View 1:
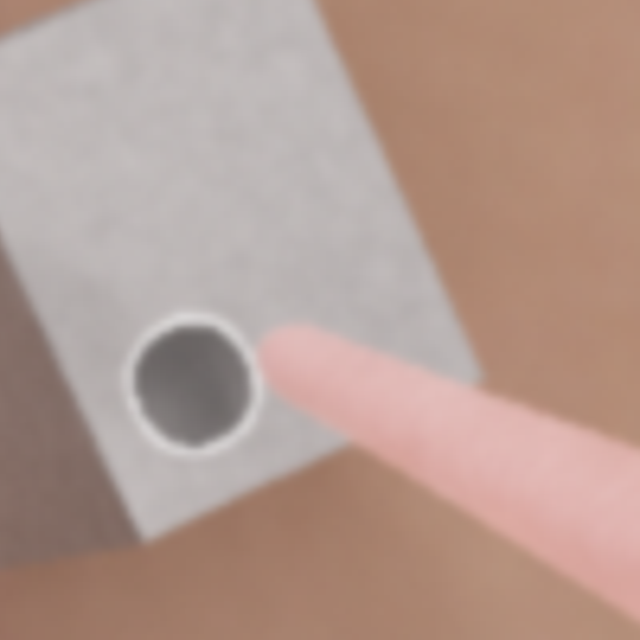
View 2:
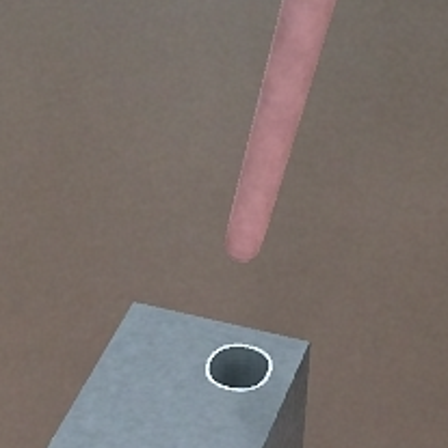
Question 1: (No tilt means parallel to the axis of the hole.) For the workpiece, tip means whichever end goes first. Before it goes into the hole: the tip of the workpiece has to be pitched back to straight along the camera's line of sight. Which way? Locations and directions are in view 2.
Away from the lens
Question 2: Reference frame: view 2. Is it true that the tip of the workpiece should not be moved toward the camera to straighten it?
Yes
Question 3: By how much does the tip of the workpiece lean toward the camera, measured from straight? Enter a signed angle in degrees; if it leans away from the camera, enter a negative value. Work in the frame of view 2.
4°
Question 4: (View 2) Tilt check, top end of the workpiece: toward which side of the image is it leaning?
Right
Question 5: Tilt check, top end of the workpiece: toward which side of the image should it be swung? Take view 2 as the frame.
Left
